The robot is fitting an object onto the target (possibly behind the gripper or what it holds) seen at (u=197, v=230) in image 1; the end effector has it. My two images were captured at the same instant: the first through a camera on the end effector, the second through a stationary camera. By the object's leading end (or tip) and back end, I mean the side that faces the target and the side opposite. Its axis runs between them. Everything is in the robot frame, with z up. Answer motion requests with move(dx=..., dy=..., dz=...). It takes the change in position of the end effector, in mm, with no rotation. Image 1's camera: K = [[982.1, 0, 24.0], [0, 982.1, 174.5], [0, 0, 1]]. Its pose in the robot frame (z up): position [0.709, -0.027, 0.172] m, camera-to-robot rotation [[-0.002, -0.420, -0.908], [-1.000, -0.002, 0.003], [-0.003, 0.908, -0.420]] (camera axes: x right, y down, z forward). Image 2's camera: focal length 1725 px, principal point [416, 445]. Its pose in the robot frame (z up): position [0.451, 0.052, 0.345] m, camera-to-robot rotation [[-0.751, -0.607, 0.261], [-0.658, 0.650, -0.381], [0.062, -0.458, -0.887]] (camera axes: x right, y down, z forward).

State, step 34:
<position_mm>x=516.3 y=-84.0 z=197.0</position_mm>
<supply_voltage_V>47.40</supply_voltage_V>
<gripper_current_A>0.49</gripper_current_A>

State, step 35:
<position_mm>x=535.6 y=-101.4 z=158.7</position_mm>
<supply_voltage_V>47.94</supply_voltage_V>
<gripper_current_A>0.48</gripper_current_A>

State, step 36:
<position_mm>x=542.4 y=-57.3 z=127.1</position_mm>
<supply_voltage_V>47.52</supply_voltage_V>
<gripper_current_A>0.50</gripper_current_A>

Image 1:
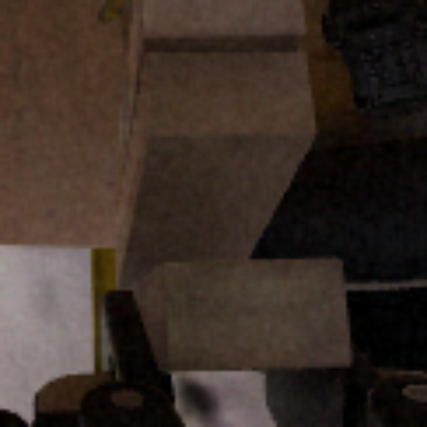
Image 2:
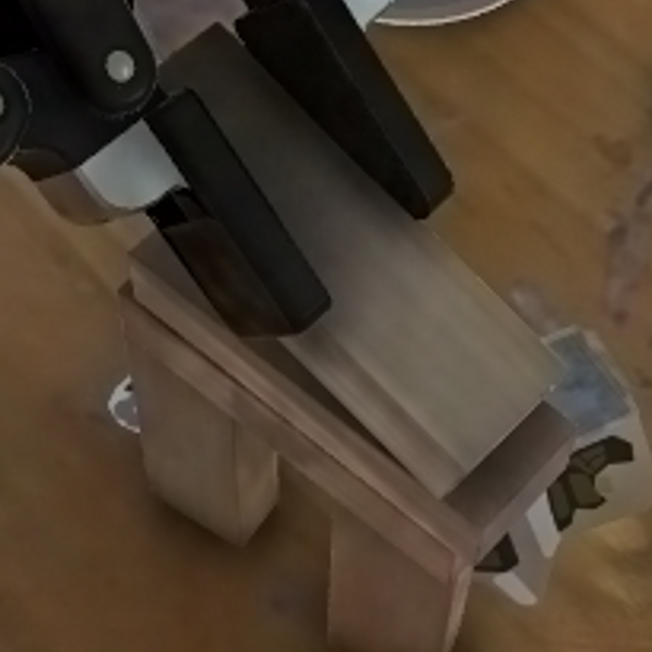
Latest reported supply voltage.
47.52 V
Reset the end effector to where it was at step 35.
move(dx=-6.8, dy=-44.1, dz=31.6)
